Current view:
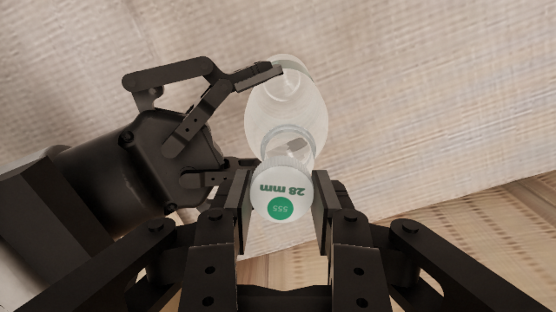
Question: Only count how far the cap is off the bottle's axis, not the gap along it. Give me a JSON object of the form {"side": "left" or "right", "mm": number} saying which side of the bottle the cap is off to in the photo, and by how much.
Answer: {"side": "left", "mm": 4.4}
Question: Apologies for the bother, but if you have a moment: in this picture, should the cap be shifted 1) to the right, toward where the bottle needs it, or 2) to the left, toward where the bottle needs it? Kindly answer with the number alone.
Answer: 1
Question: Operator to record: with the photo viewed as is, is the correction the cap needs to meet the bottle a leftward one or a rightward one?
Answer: Rightward
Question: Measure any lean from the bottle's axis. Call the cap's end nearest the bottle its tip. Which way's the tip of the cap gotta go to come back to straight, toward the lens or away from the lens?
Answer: Toward
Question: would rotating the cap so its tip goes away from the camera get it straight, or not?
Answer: no
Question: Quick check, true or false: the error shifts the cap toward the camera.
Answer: False
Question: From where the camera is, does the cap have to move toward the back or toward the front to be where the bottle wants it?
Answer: front
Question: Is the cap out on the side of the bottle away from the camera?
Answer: Yes
